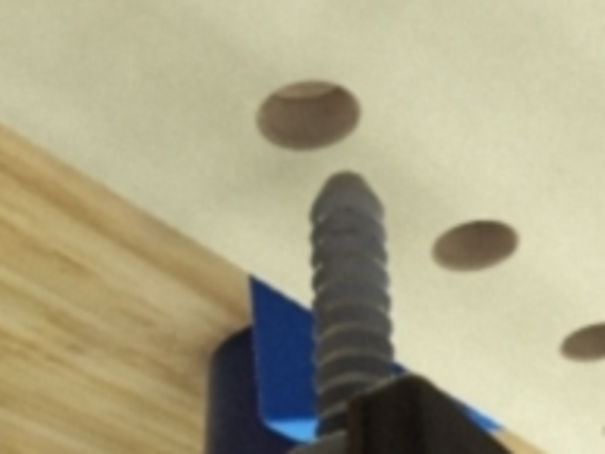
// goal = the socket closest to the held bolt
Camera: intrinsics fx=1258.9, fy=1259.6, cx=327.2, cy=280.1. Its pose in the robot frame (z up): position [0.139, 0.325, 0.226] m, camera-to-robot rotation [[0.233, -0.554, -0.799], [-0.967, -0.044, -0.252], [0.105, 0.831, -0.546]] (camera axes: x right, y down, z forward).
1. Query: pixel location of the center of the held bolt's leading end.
(345, 187)
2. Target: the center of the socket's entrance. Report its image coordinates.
(308, 117)
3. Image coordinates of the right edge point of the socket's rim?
(357, 110)
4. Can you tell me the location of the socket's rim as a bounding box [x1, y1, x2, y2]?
[260, 83, 357, 148]
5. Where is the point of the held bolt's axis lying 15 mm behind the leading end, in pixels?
(350, 281)
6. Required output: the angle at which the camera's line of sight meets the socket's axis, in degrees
49
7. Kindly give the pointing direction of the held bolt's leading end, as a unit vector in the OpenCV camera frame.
[-0.03, -0.77, 0.64]
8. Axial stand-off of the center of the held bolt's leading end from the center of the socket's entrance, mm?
9.4 mm
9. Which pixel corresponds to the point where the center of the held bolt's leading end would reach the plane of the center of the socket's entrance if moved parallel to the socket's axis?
(337, 128)
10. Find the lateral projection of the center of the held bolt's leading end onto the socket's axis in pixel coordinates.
(316, 176)
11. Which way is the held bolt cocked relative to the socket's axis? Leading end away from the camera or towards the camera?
away
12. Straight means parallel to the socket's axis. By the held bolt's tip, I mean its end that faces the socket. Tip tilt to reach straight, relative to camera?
7° toward the camera.
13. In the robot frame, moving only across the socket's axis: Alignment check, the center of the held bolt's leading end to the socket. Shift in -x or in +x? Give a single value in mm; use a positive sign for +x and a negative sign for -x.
+1.8
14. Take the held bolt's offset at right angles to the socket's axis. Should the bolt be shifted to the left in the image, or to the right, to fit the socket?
It should be shifted to the left.
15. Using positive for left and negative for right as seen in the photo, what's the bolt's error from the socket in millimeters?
-3.4 mm
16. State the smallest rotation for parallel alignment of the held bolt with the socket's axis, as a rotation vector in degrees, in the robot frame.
[6, -5, 0]
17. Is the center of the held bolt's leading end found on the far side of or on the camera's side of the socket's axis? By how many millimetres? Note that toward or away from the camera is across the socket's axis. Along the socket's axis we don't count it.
3.0 mm to the far side
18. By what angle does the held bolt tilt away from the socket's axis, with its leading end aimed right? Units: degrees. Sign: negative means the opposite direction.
+4
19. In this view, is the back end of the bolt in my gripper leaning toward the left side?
Yes
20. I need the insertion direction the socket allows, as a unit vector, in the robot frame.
[0.00, 0.00, -1.00]
